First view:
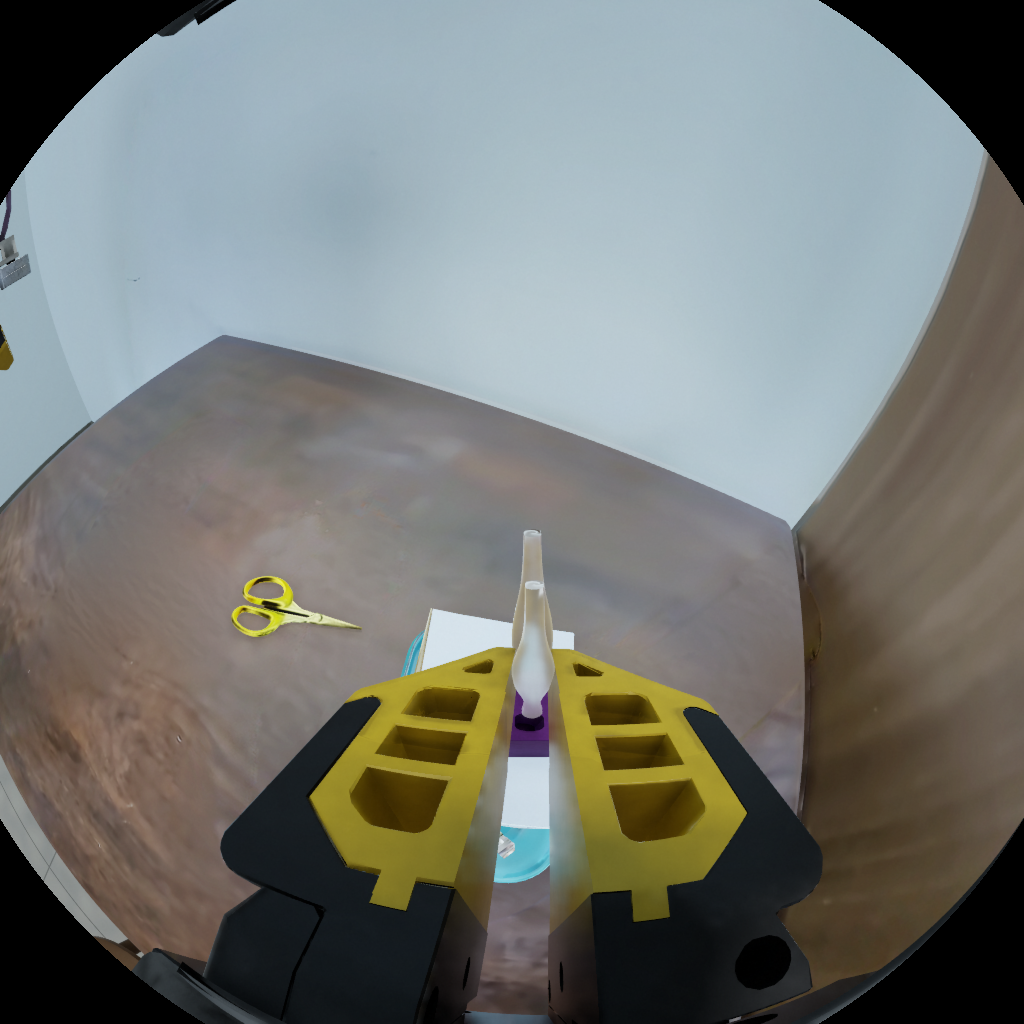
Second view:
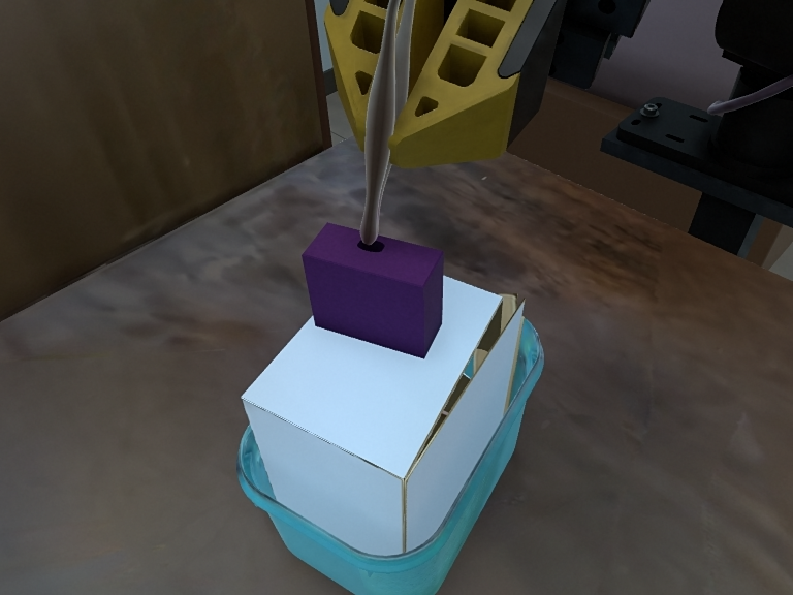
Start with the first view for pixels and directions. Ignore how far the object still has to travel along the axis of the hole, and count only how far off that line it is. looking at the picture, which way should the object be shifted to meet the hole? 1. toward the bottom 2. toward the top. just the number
1
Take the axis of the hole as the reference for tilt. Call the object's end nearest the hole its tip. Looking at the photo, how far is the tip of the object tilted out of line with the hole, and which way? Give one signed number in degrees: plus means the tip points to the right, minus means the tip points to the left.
11°
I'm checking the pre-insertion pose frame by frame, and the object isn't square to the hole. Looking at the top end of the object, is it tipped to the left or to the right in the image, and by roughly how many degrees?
To the left, about 11°
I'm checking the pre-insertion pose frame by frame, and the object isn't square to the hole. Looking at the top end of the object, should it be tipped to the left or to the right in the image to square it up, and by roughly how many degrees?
To the right, about 11°
